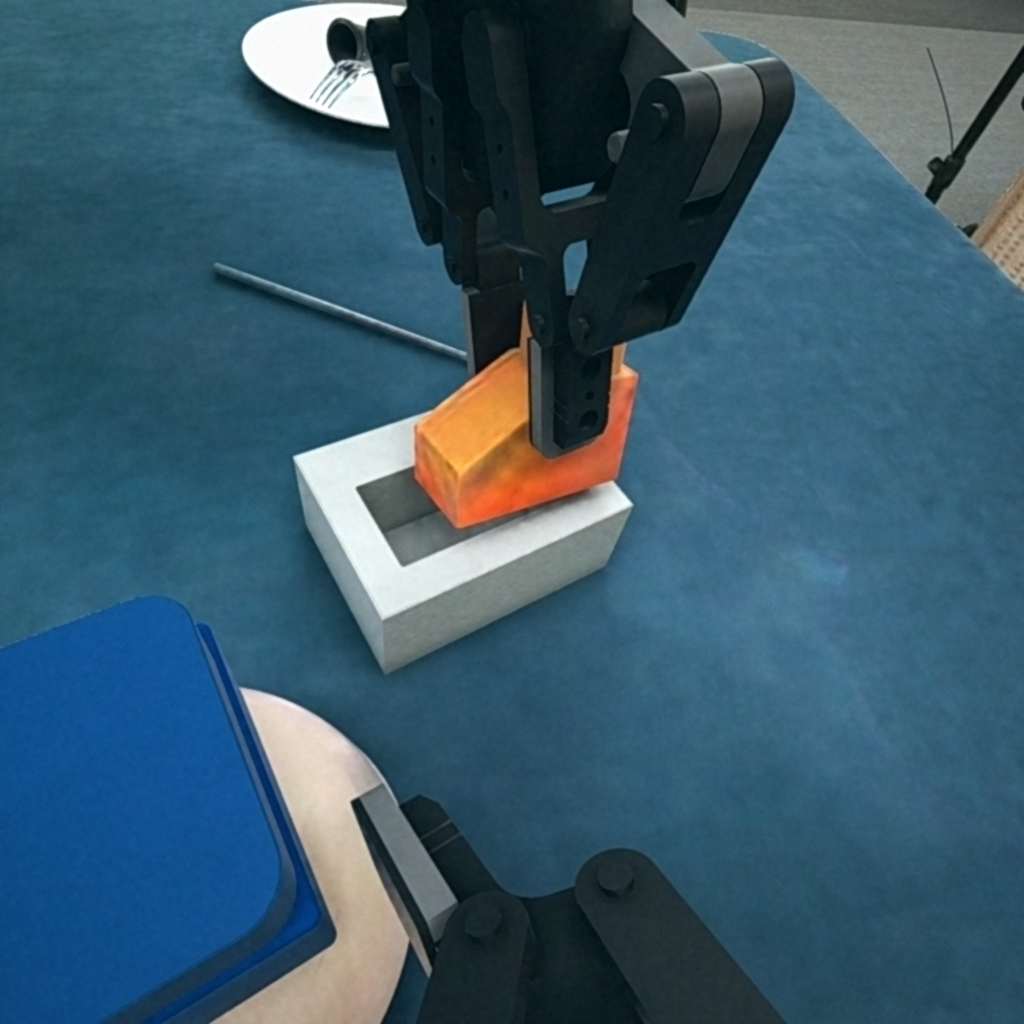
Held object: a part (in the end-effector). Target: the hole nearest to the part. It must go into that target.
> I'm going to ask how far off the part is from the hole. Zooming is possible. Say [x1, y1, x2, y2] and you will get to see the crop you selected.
[190, 260, 720, 790]
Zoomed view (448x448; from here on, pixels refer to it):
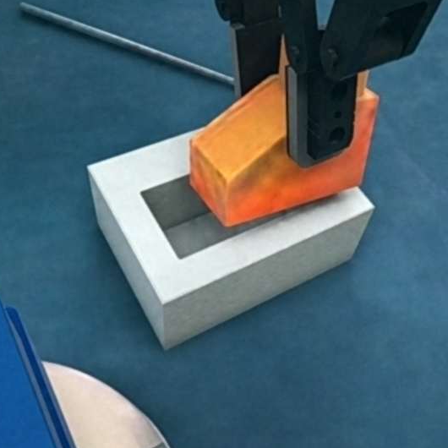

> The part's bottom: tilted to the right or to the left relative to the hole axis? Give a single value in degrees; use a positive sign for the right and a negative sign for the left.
5

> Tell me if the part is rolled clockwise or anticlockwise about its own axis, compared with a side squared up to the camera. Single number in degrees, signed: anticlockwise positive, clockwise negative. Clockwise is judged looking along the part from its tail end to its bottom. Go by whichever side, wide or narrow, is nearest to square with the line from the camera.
35

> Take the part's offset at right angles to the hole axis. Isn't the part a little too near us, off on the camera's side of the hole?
No

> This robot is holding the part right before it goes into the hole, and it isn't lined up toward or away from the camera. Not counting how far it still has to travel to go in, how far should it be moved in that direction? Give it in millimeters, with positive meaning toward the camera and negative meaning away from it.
+2.3 mm

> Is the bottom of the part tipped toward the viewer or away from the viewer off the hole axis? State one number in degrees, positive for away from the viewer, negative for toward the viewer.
-15

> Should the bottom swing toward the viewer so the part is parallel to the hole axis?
no

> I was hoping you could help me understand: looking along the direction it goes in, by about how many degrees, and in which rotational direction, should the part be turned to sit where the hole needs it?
2° counterclockwise
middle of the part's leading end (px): [277, 183]
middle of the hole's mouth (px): [234, 194]
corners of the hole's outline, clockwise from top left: [138, 192], [279, 140], [325, 197], [179, 260]
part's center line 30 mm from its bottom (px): [283, 116]
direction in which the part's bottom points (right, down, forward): [-0.07, 0.79, 0.61]
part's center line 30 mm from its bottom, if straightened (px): [288, 130]
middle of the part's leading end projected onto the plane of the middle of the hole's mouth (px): [274, 197]
